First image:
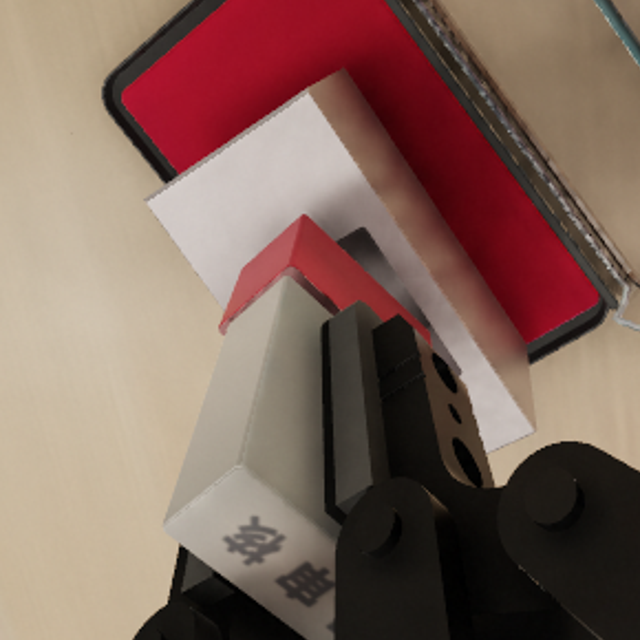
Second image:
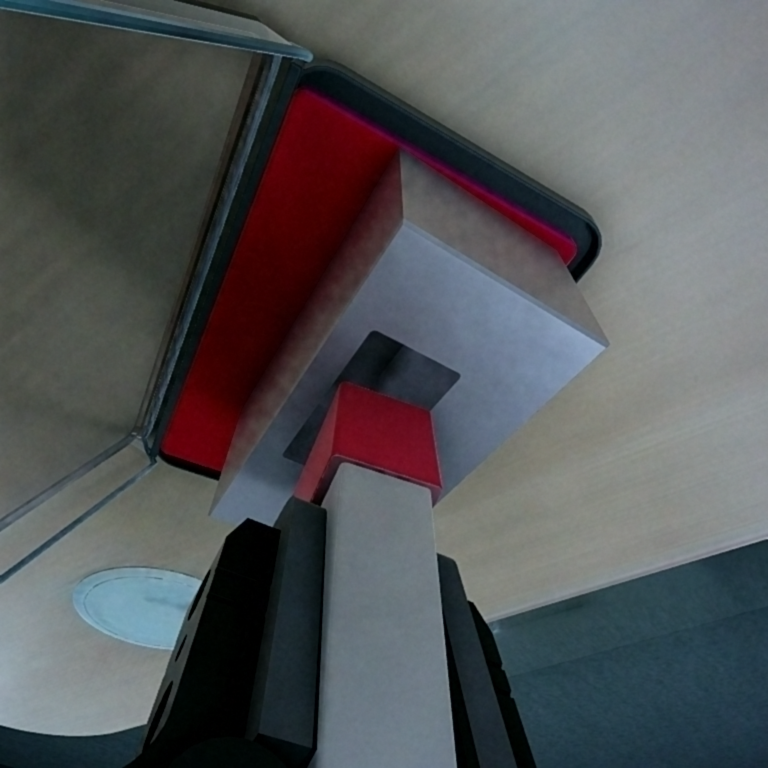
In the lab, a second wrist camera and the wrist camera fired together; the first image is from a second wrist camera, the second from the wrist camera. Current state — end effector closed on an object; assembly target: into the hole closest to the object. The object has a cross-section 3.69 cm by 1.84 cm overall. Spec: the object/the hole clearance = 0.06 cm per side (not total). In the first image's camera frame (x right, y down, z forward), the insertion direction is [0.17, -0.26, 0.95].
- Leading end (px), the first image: (337, 302)
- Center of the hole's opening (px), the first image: (375, 321)
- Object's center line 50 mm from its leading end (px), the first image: (316, 490)
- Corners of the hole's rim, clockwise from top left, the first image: (287, 270), (363, 225), (464, 373), (386, 412)
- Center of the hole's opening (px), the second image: (365, 418)
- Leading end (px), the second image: (352, 467)
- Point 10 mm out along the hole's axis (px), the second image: (364, 455)
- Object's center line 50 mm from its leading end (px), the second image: (335, 731)
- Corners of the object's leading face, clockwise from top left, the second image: (341, 379), (432, 411), (362, 540), (282, 517)
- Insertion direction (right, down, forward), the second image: [0.01, -0.63, 0.77]
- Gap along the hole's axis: 4.9 mm
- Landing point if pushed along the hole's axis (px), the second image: (354, 450)
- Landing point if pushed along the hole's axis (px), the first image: (341, 292)

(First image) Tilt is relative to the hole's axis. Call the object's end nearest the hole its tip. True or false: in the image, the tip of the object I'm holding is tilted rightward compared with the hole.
False

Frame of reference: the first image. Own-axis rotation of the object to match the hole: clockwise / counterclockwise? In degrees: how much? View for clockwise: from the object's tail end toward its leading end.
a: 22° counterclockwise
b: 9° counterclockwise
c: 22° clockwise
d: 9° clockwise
d

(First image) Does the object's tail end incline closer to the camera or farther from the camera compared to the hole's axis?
Farther

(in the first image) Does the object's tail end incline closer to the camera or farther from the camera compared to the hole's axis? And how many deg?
Farther, 2°

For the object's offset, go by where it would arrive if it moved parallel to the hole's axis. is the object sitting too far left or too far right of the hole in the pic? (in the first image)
too far left

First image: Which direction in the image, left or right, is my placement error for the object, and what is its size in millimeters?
Left, 8.8 mm

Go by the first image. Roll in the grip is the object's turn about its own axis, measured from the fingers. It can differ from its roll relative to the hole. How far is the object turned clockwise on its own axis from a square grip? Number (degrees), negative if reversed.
-7

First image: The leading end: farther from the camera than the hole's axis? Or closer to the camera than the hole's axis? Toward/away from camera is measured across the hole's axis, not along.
Closer

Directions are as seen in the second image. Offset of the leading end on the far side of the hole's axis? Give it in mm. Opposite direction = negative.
+9.3

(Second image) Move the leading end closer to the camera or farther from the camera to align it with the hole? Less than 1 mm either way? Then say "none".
Closer
